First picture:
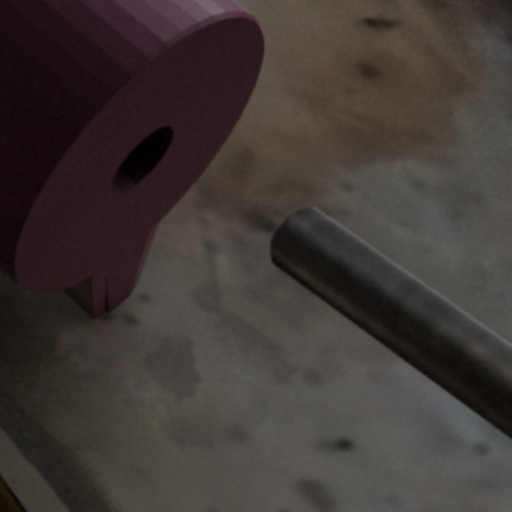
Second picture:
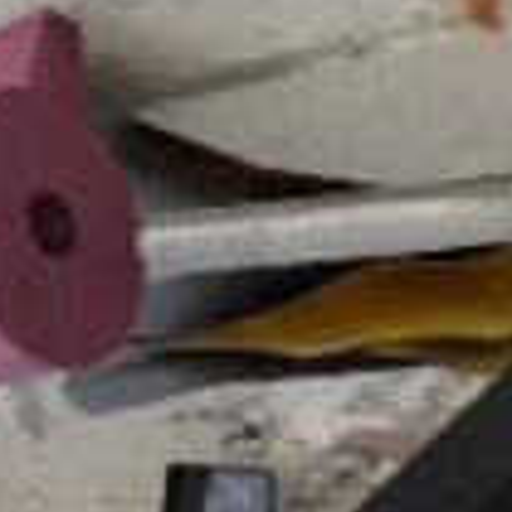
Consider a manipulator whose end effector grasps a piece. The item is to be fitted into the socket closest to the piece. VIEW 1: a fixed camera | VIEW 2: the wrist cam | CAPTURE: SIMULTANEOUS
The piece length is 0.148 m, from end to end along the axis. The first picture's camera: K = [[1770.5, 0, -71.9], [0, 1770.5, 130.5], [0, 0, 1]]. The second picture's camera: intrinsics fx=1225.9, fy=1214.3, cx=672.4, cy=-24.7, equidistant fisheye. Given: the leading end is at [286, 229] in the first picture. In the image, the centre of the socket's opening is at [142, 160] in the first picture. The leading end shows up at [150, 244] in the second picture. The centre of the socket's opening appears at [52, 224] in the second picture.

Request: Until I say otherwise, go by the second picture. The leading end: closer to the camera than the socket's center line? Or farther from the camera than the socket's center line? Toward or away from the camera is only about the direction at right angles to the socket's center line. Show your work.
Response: The second picture: leading end at [150, 244], socket at [52, 224]
The first picture: leading end at [286, 229], socket at [142, 160]
Let g be the gap along the axis, d the offset away from the second picture's camera, and s the offset downward in the second picture
s ≈ 6.3 mm
In the second picture it looks 11.4 mm out along the axis: 0.74 g + 0.67 d - 0.02 s = 11.4
In the first picture it looks -4.4 mm across the axis (down is positive): 1.0 d = -4.4
Solving: g = 19.6 mm, d = -4.4 mm
=> Closer
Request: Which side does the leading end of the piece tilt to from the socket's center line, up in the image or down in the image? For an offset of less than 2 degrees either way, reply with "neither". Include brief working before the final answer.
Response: Leading end at [150, 244]
30 mm back along its center line: [346, 227]
If it were straight, that would be at [342, 188]
The difference has a component of 38.3 px down in the image
At about 8.48 px/mm, that's 38.3 / 8.48 = 4.5 mm
Its back end leans asin(4.5 / 30) = 9° that way, so its leading end points up in the image
=> Up
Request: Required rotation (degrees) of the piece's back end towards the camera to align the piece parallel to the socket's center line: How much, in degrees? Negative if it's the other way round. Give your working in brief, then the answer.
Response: If it were straight, the piece would be seen about 52° from end-on
It's seen about 50° from end-on
Its back end leans 52 - 50 = 2° closer to the camera, so its leading end points farther from the camera
=> -2
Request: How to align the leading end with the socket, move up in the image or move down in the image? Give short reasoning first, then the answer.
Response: Leading end at [150, 244], socket at [52, 224]
Gap along the axis ≈ 19.5 mm
Pushed straight in, it lands at [46, 274]
Its miss has a component of 45.8 px down in the image
Scale that way ≈ 7.24 px/mm
Offset = 45.8 / 7.24 = 6.3 mm
=> Up
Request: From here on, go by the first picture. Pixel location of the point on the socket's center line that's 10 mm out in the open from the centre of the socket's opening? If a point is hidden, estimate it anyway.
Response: [206, 215]
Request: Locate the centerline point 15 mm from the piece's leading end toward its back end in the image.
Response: [395, 313]
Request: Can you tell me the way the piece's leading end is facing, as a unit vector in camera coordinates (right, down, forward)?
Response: [-0.63, -0.54, 0.56]
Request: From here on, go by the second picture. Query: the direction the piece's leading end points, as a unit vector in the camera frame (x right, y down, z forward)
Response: [-0.96, 0.17, 0.24]
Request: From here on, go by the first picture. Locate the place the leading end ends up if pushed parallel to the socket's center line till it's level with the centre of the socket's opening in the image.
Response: [154, 117]
